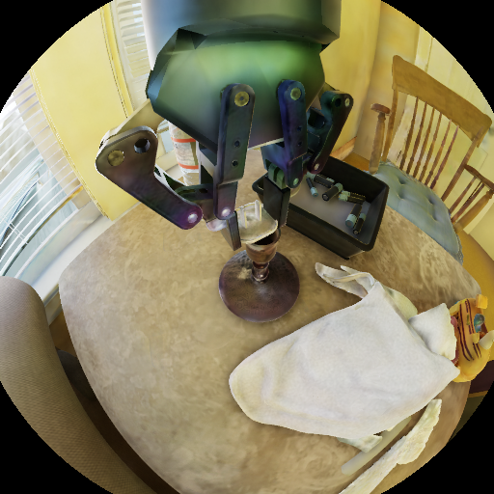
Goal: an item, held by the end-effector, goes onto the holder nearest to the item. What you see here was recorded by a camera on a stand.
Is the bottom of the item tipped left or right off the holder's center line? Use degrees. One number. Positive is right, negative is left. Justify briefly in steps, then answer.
Bottom at [251, 222]
10 mm back along its center line: [250, 213]
If it were straight, that would be at [251, 213]
The difference has a component of 0.3 px left
At about 1.38 px/mm, that's 0.3 / 1.38 = 0.2 mm
Its top leans asin(0.2 / 10) = 1° that way, so its bottom points right
Final answer: 1
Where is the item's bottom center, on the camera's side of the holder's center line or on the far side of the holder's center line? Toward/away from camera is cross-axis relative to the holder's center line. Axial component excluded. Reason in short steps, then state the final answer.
Bottom at [251, 222], holder at [261, 231]
Gap along the axis ≈ 3.7 mm
Pushed straight on, it lands at [251, 226]
Its miss has a component of 5.2 px away from the camera
Scale that way ≈ 0.99 px/mm
Offset = 5.2 / 0.99 = 5.3 mm
Final answer: far side
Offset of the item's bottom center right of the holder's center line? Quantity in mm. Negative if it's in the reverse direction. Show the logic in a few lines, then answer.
Bottom at [251, 222], holder at [261, 231]
Gap along the axis ≈ 3.7 mm
Pushed straight on, it lands at [251, 226]
Its miss has a component of 10.2 px left
Scale that way ≈ 1.3 px/mm
Offset = 10.2 / 1.3 = 7.8 mm
Final answer: -7.8
